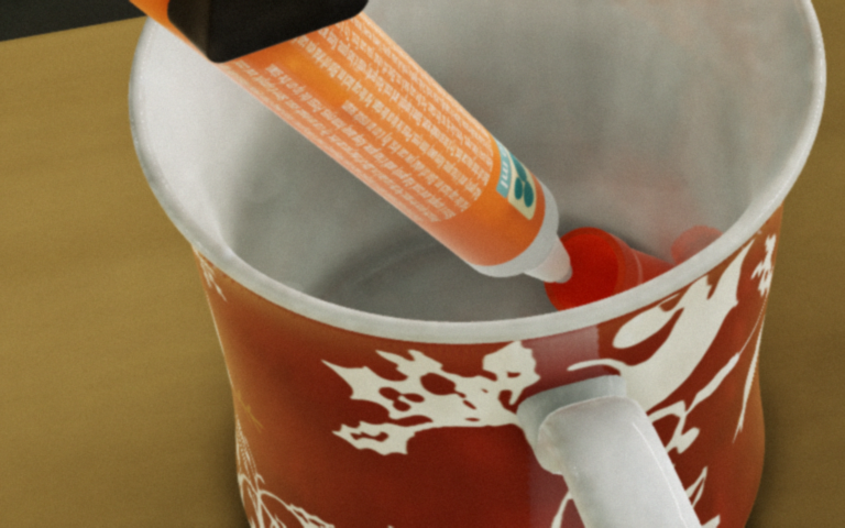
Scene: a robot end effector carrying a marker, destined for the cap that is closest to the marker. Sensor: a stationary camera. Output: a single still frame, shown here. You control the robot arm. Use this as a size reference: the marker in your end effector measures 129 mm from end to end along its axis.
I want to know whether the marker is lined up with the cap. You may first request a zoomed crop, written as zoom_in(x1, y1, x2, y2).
zoom_in(460, 160, 690, 390)
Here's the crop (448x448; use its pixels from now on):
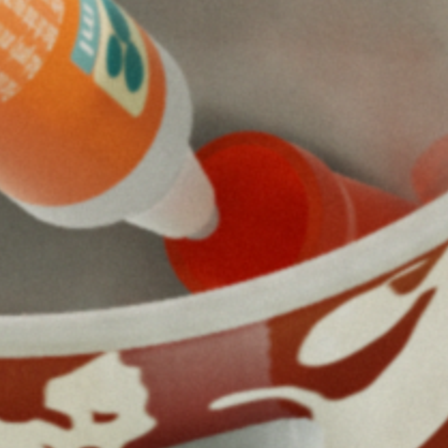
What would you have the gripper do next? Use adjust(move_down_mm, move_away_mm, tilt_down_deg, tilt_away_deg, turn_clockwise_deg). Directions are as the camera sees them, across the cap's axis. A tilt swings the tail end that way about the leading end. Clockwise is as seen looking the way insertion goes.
adjust(-1.0, -2.9, 11, 6, 0)
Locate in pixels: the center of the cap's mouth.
(241, 219)
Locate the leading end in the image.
(202, 221)
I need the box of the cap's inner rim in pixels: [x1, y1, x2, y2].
[175, 146, 308, 294]
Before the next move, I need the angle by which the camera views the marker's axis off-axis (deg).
27.0
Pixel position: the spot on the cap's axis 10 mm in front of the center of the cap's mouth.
(181, 203)
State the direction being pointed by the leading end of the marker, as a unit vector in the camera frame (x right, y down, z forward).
[0.42, 0.30, 0.86]
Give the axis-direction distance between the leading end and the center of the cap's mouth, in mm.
1.3
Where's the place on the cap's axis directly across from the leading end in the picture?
(233, 217)
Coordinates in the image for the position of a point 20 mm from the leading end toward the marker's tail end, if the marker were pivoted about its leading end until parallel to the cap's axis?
(76, 188)
